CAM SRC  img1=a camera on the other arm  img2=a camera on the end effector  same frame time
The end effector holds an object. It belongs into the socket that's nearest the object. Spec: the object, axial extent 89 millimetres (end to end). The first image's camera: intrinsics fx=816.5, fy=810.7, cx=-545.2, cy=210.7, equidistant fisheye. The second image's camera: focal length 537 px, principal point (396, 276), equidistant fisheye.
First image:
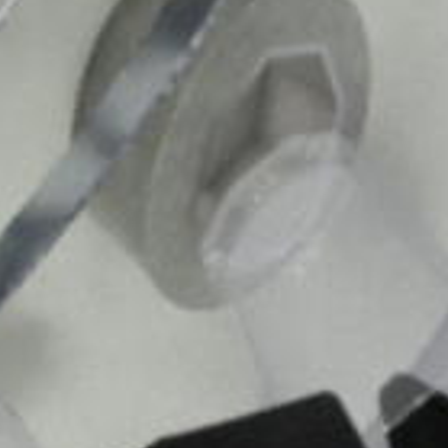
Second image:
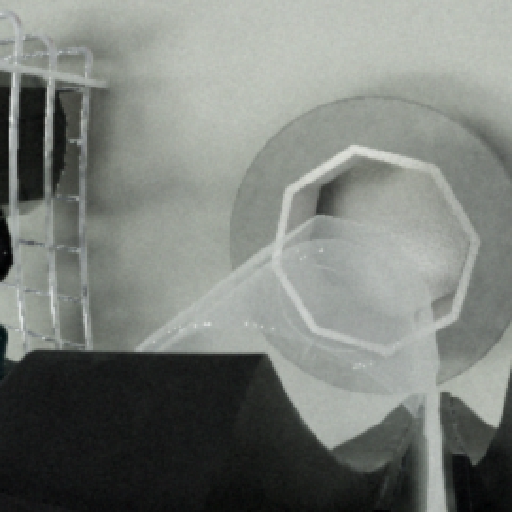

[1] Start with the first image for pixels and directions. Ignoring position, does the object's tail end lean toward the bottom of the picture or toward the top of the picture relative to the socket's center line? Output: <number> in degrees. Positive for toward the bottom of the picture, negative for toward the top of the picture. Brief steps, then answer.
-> Leading end at (274, 209)
50 mm back along its center line: (353, 333)
If it were straight, that would be at (374, 303)
The difference has a component of 36.6 px toward the bottom of the picture
At about 3.45 px/mm, that's 36.6 / 3.45 = 10.6 mm
Its tail end leans asin(10.6 / 50) = 12° that way, so its leading end points toward the top of the picture
So: +12
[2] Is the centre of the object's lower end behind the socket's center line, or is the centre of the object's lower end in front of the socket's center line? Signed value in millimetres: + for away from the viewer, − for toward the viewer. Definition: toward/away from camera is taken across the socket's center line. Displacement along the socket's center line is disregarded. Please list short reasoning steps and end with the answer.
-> The first image: leading end at (274, 209), socket at (272, 158)
The second image: leading end at (339, 297), socket at (370, 253)
Let g be the gap along the axis, d the offset away from the first image's camera, and s the offset downward in the first image
s ≈ 13.2 mm
In the first image it looks 9.2 mm out along the axis: 0.85 g + 0.53 d - 0.01 s = 9.2
In the second image it looks 19.8 mm out along the axis: 0.29 g - 0.73 d + 0.62 s = 19.8
Solving: g = 16.8 mm, d = -9.3 mm
So: -9.3
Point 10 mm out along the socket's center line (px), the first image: (291, 173)
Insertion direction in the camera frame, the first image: [0.05, -0.51, 0.86]
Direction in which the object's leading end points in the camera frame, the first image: [0.07, -0.69, 0.72]
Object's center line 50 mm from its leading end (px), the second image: (307, 376)
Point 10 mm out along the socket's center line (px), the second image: (365, 258)
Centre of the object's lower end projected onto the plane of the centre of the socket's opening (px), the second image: (350, 285)
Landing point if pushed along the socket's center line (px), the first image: (242, 182)
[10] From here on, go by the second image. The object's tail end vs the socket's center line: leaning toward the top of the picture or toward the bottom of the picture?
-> Down
